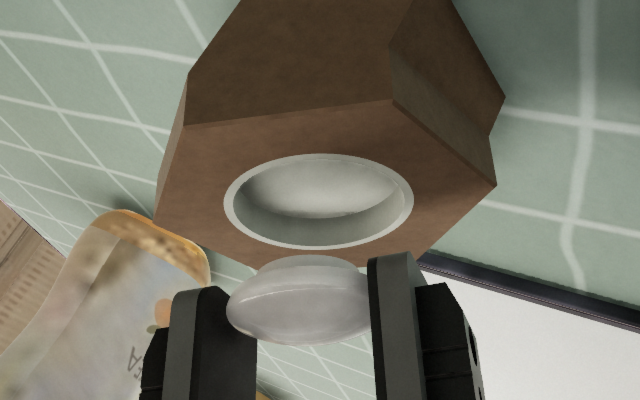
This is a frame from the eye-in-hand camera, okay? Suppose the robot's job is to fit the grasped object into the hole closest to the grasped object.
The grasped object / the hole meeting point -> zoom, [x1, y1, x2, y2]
[140, 10, 460, 330]
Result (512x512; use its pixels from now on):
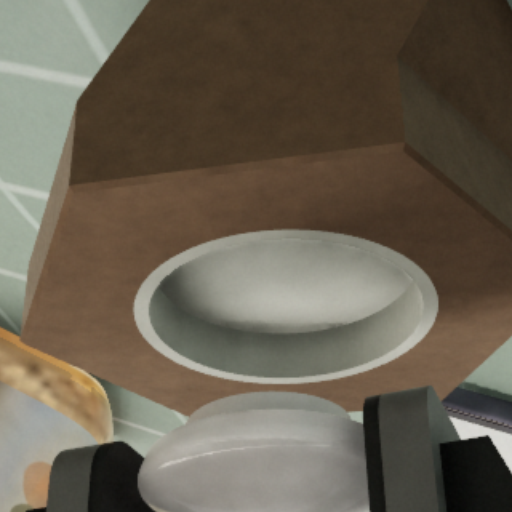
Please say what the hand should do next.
Shift the grasped object 2.3 mm right and 1.7 mm farther from the camera. Then slide it straight in.
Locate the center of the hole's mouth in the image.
(286, 315)
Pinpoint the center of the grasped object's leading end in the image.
(268, 427)
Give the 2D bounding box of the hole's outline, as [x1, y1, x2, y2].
[148, 238, 422, 377]
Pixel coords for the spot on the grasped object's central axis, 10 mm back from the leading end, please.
(270, 510)
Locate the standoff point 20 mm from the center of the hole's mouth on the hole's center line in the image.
(290, 466)
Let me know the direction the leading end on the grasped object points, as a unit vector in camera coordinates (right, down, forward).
[-0.03, -0.86, 0.50]
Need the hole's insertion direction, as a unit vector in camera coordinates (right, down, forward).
[-0.02, -0.86, 0.51]
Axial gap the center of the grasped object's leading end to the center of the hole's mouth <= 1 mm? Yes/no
no
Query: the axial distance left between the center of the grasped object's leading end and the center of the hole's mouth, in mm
15.9 mm
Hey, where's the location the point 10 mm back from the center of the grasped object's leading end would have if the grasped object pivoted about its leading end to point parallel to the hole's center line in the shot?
(270, 510)
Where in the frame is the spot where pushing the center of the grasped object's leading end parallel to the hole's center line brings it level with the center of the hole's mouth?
(267, 309)
